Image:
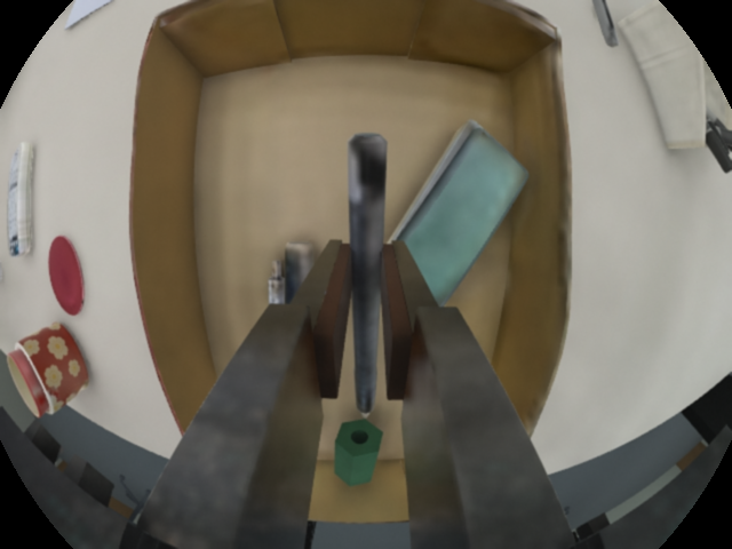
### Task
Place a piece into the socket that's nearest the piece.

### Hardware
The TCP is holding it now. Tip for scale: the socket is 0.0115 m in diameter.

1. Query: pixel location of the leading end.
x=365, y=417

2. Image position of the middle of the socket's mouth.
x=359, y=436

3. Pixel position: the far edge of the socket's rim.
x=360, y=430

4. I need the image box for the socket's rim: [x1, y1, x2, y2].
[350, 430, 368, 444]

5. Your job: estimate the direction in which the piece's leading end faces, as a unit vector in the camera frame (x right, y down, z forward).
[0.00, 0.78, 0.62]

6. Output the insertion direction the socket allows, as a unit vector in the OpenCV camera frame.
[-0.09, 0.91, 0.41]

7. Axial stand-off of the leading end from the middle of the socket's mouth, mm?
18 mm

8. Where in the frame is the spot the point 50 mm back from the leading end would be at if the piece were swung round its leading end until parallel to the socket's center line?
x=373, y=361

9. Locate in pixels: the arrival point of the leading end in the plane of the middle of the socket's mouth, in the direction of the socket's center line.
x=363, y=432

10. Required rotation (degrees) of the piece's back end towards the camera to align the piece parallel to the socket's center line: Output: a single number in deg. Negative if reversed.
-14.9

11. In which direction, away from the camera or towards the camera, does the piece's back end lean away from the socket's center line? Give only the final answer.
Towards

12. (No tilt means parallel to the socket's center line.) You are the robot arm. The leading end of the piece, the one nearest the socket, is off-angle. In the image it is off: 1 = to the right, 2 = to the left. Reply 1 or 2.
1

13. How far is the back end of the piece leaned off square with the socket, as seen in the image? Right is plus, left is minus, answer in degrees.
-3.0°

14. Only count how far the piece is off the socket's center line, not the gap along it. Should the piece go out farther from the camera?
No

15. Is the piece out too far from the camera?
Yes

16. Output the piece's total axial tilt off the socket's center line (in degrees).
15.2 degrees
